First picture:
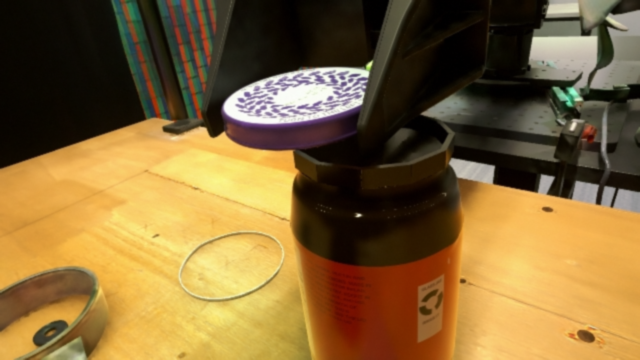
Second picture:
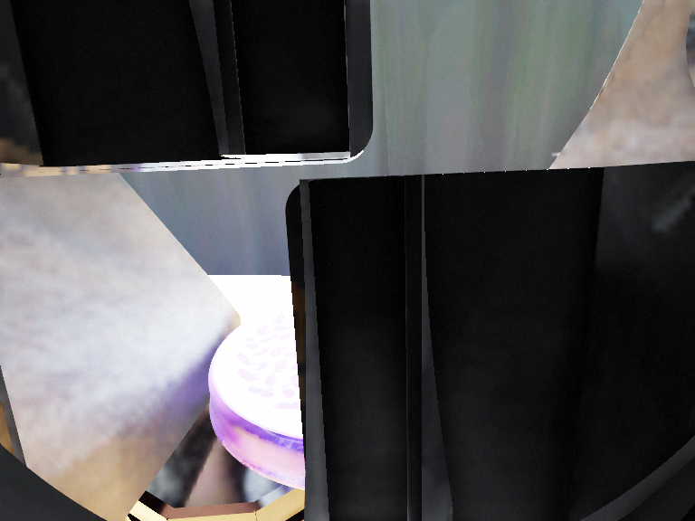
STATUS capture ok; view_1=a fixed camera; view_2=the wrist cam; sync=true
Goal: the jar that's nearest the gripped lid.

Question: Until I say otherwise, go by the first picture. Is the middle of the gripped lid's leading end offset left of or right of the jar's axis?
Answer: left
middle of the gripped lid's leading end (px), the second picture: [351, 374]
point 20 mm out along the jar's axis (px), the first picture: [367, 81]
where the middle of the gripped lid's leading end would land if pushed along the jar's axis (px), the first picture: [308, 128]

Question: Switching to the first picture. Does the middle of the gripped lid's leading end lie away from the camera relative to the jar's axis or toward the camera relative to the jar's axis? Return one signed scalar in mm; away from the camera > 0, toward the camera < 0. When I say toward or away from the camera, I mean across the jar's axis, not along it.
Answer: 13

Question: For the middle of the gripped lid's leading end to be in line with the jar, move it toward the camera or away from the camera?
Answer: toward
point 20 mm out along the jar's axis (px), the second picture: [233, 332]

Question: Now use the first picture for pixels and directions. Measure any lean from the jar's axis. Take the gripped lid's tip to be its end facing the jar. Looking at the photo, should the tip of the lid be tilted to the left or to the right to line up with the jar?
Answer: To the left.

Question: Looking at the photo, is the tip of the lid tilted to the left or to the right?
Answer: To the right.
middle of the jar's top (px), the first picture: [370, 134]
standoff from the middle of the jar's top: 6 mm
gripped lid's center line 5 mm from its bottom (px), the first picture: [304, 101]
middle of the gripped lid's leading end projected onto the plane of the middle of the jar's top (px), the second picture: [352, 395]

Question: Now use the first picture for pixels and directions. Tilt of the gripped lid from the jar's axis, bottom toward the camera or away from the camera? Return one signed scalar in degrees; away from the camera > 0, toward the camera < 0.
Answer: 4

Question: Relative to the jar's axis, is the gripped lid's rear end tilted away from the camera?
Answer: no
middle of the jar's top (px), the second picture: [245, 399]
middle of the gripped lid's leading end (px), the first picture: [306, 113]
